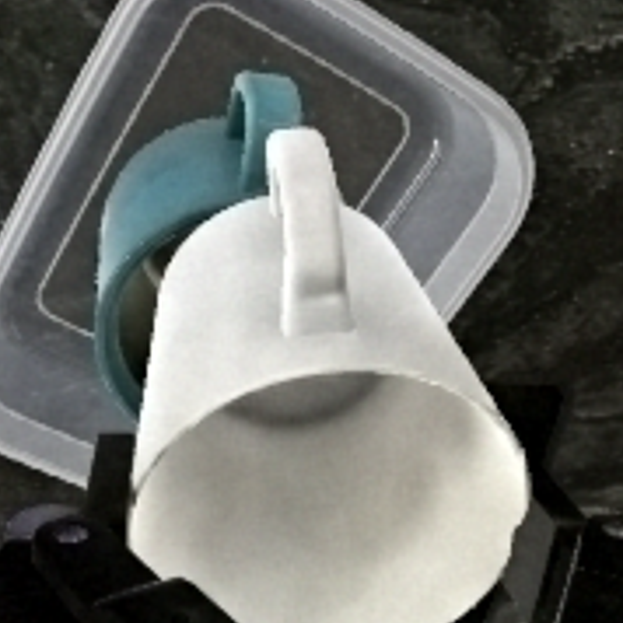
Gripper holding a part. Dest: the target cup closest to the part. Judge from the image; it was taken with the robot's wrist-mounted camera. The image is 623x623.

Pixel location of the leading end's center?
(285, 313)
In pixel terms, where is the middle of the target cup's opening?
(244, 343)
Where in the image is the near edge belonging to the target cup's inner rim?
(213, 218)
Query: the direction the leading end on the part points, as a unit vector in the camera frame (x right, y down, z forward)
[0.00, -0.51, 0.86]
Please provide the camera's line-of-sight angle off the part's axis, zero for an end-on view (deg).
29°
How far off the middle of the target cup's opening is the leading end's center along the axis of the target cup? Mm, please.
10 mm
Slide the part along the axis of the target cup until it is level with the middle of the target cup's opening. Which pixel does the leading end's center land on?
(280, 295)
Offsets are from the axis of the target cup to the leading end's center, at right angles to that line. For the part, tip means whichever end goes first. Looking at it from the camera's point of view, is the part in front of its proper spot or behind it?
front
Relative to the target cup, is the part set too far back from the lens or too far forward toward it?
Too far forward toward the lens, 12 mm.
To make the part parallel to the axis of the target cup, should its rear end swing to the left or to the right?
Right
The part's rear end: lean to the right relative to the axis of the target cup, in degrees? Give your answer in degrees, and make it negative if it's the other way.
-2
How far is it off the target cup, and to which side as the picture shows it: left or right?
12 mm to the right
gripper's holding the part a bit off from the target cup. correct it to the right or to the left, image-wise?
to the left
